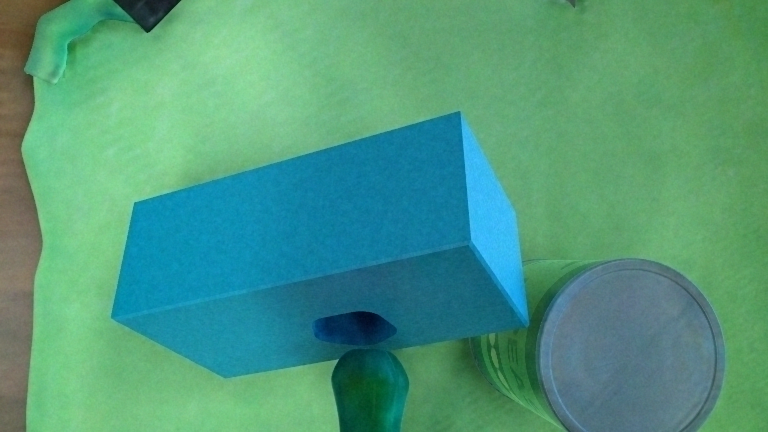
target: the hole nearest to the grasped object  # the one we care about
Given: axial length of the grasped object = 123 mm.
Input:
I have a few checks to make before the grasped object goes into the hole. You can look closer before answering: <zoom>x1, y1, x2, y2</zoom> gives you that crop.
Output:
<zoom>240, 222, 450, 432</zoom>
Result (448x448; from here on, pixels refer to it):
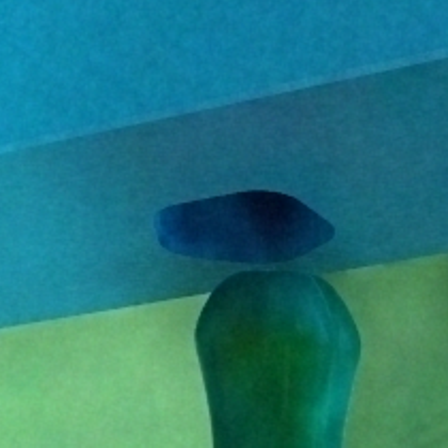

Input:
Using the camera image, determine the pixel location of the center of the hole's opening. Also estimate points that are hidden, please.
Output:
(244, 229)

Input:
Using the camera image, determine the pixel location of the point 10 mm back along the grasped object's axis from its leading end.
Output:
(274, 369)

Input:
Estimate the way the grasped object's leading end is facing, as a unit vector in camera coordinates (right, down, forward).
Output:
[0.00, -0.94, 0.34]

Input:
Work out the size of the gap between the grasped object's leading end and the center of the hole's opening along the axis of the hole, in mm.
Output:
2.1 mm

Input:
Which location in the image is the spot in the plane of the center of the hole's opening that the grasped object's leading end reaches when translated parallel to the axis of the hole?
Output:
(276, 253)

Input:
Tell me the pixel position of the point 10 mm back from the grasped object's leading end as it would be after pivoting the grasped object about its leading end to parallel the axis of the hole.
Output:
(275, 365)

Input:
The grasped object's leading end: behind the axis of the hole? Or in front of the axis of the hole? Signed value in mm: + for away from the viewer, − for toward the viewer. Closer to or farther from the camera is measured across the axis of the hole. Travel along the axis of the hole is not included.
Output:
6.6

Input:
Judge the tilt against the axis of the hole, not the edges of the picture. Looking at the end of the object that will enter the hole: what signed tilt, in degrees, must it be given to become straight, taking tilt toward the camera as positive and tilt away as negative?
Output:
-12.0°
